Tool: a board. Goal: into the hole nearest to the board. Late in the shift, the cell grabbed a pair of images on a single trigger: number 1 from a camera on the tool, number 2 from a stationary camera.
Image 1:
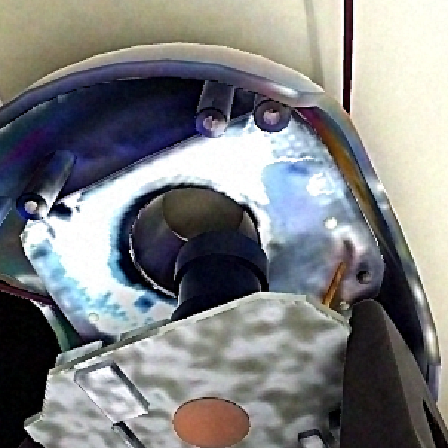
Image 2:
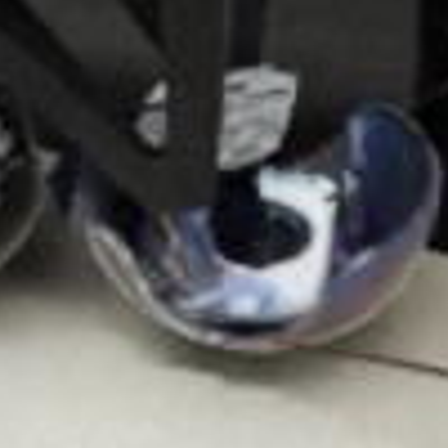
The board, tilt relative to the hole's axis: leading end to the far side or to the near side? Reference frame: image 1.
near side
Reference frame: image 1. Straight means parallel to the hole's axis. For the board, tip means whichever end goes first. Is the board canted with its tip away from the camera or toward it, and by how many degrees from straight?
Tip toward the camera, 9°
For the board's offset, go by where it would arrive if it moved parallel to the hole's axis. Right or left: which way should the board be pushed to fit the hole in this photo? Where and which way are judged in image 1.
It should be pushed to the left.
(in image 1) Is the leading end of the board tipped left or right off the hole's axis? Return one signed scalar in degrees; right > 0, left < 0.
-3
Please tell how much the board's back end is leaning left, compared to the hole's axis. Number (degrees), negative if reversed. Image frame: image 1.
-3
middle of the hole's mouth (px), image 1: (195, 246)
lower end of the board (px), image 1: (222, 263)
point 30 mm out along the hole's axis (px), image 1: (173, 353)
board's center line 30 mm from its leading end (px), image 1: (212, 404)
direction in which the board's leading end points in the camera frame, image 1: [0.02, -0.57, 0.82]
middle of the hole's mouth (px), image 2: (256, 236)
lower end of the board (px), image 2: (242, 230)
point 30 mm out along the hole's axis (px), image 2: (248, 136)
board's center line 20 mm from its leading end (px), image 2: (223, 162)
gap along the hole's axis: 5.2 mm
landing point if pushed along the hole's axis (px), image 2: (243, 246)
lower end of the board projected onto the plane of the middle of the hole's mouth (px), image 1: (224, 248)
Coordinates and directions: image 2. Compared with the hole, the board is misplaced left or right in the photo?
Left
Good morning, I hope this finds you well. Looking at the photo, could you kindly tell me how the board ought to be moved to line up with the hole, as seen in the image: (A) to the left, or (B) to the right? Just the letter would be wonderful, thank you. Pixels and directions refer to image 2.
B
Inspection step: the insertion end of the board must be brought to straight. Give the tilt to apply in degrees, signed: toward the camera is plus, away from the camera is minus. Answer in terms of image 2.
-5°
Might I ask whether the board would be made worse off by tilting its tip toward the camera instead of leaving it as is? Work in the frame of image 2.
Yes
